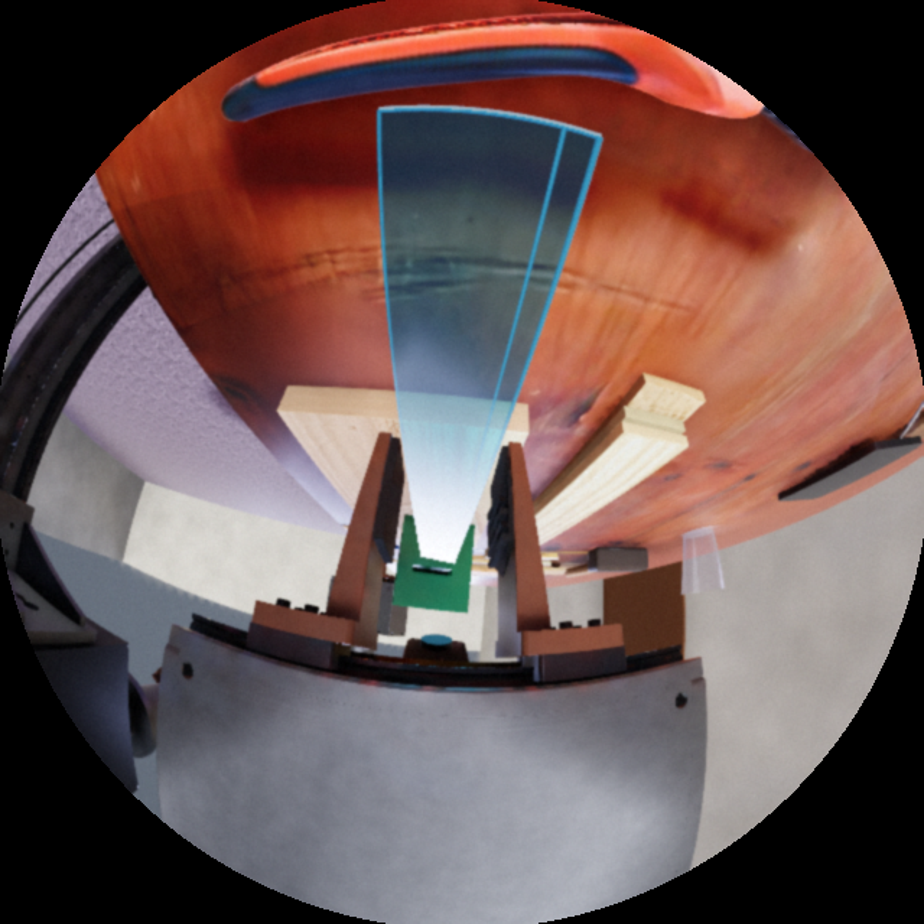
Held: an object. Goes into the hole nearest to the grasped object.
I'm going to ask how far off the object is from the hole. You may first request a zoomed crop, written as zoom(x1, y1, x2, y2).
zoom(380, 500, 530, 650)
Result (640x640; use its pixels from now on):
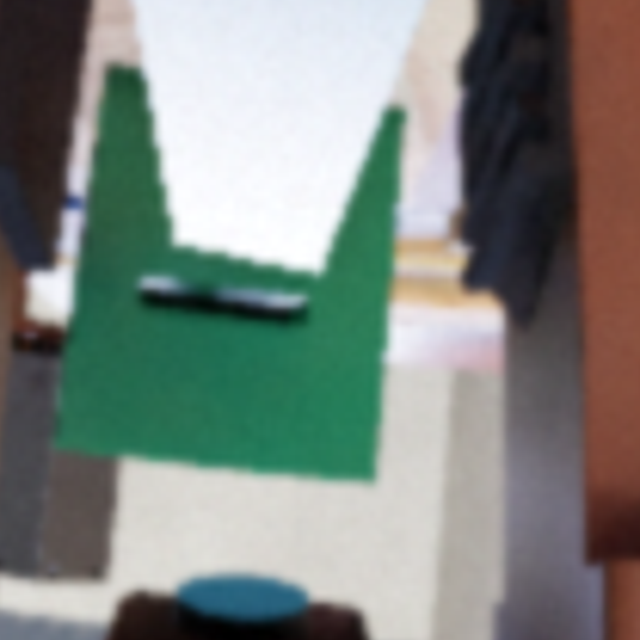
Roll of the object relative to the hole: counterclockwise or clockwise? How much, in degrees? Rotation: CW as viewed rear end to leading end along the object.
Clockwise, 6°
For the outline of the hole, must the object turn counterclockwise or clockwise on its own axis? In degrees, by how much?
Counterclockwise, 6°
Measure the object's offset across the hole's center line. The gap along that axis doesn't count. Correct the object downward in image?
Yes
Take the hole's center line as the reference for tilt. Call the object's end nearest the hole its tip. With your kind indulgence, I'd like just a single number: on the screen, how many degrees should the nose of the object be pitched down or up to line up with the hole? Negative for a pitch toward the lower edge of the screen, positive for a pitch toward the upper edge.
+2°
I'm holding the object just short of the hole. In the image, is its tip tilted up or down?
Down
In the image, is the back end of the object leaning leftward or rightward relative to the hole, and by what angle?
Leftward, 8°
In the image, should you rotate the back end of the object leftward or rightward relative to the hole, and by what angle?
Rightward, 8°
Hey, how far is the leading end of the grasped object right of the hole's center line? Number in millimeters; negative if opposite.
4.9
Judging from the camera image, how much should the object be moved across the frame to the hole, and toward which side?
4.9 mm toward the left
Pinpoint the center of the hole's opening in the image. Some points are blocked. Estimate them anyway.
(224, 301)
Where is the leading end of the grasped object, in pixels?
(247, 255)
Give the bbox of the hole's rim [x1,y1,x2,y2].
[137, 275, 309, 326]
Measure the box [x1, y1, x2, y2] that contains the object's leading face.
[176, 240, 320, 270]
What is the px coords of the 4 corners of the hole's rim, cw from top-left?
(141, 275), (309, 298), (306, 326), (137, 304)
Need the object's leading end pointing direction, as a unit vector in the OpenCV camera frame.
[-0.09, 0.46, 0.88]
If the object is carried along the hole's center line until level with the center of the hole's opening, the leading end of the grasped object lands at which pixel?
(246, 257)
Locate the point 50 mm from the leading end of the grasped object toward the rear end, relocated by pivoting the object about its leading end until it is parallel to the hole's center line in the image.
(287, 222)
